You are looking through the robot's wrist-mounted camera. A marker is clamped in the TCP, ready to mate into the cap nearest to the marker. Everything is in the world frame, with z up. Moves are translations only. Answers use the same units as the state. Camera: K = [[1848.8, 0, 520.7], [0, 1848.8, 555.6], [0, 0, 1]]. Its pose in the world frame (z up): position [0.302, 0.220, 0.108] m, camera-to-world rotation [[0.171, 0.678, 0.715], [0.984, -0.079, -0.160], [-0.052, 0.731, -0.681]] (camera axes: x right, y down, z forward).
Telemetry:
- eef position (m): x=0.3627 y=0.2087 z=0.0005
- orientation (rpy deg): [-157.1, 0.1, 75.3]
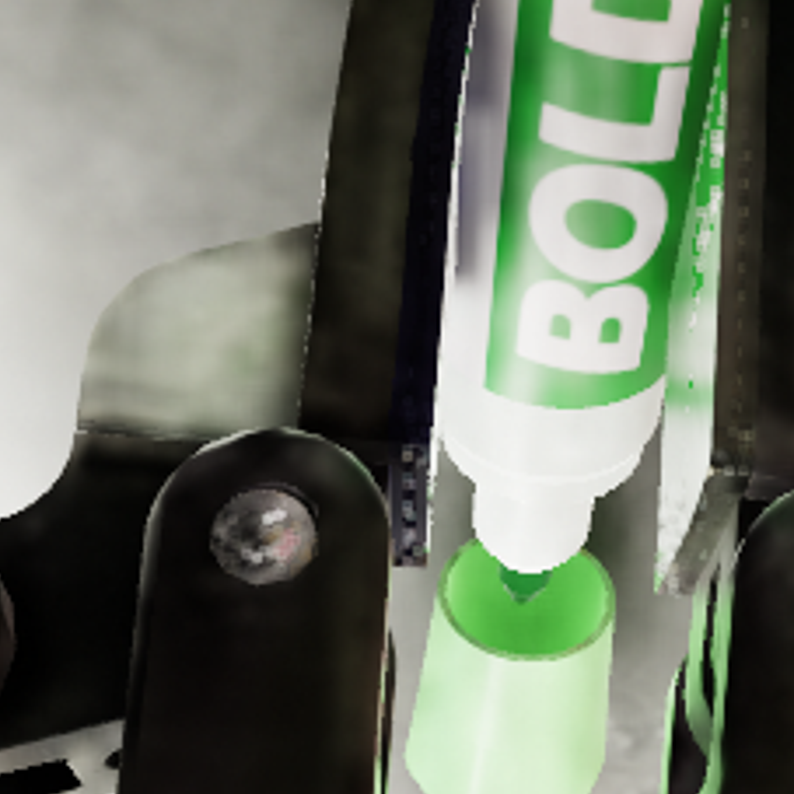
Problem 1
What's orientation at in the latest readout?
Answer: [-157.1, 0.1, 75.3]

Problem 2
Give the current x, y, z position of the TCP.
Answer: x=0.3627 y=0.2087 z=0.0005
